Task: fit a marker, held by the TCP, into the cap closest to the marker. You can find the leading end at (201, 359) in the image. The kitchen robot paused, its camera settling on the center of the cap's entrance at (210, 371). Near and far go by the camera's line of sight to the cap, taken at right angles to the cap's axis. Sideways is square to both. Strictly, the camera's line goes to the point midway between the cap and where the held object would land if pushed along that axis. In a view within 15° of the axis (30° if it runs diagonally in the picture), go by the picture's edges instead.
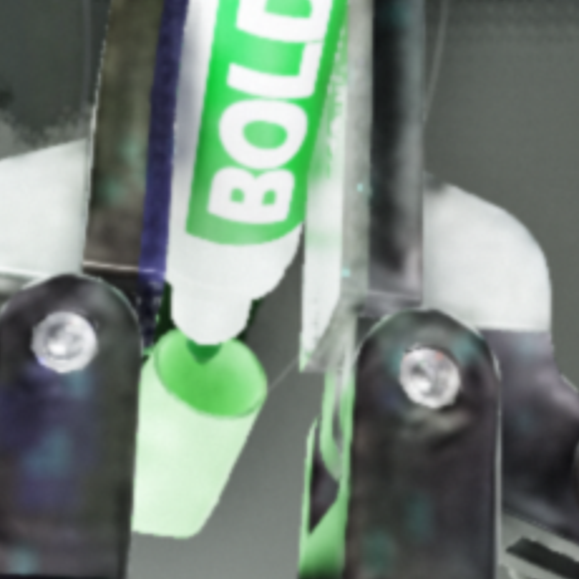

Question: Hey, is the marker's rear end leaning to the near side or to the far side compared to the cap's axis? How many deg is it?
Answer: 7° to the near side
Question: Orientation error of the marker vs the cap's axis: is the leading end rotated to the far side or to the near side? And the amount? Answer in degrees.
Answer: 7° to the far side
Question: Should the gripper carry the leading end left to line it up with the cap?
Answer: No
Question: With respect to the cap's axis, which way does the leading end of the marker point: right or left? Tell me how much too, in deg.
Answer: 11° right
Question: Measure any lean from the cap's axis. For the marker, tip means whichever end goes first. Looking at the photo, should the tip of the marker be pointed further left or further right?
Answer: It should be pointed further left.
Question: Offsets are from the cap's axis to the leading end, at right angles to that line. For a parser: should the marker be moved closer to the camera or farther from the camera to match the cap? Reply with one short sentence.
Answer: It should be moved farther from the camera.
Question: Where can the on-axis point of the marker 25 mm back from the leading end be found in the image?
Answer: (225, 218)
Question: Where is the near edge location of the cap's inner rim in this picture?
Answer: (192, 407)
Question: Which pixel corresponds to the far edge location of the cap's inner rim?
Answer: (227, 337)
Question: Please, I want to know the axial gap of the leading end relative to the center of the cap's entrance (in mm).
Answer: 3.1
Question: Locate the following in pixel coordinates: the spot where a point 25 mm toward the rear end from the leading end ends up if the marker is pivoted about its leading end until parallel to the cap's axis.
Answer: (274, 218)
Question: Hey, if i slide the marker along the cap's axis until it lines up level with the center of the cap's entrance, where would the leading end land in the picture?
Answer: (193, 375)
